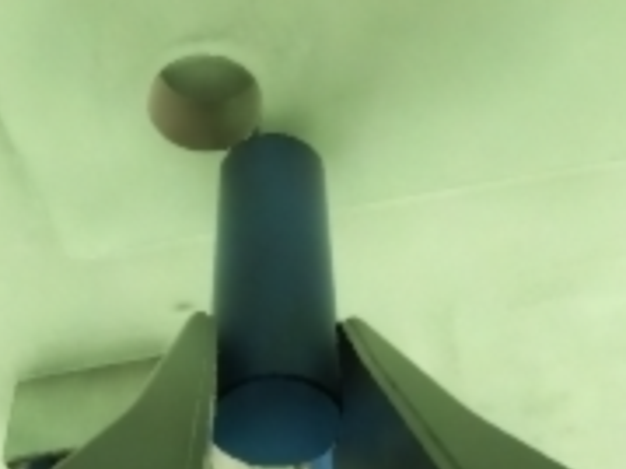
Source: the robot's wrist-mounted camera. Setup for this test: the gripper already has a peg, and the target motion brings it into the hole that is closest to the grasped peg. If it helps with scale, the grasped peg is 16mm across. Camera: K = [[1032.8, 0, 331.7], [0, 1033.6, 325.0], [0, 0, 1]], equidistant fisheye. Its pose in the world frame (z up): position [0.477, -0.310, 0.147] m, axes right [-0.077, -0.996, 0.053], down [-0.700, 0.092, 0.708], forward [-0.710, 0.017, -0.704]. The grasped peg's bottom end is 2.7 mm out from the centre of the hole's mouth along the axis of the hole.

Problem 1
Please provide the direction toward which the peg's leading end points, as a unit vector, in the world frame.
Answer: [-0.05, 0.00, -1.00]

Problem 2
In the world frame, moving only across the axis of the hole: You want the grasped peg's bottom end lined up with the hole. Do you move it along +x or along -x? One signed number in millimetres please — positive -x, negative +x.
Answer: -12.2

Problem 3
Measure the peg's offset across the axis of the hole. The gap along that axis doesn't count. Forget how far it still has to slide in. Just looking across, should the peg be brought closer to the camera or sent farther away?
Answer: closer

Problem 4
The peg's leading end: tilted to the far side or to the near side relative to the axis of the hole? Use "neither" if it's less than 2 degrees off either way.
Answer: far side

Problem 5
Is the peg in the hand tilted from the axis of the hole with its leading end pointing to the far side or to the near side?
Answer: far side

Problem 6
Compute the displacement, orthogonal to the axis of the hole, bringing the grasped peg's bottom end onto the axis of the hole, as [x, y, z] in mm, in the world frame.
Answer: [12.2, 8.4, 0.0]

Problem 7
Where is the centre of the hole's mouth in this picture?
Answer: [204, 104]

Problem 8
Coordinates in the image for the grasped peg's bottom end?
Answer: [272, 176]

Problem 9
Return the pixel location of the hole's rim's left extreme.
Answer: [146, 103]

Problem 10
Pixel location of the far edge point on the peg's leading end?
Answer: [270, 219]

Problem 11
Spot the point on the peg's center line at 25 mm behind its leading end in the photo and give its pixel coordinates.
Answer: [273, 283]

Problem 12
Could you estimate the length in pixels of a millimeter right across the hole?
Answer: 6.9

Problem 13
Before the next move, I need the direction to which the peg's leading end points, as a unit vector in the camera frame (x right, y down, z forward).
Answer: [-0.05, -0.67, 0.74]

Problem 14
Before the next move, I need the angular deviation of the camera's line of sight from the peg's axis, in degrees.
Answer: 34

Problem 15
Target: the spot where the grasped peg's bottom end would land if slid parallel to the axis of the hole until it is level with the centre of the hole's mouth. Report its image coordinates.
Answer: [272, 165]

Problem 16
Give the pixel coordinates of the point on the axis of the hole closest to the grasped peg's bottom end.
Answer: [204, 115]
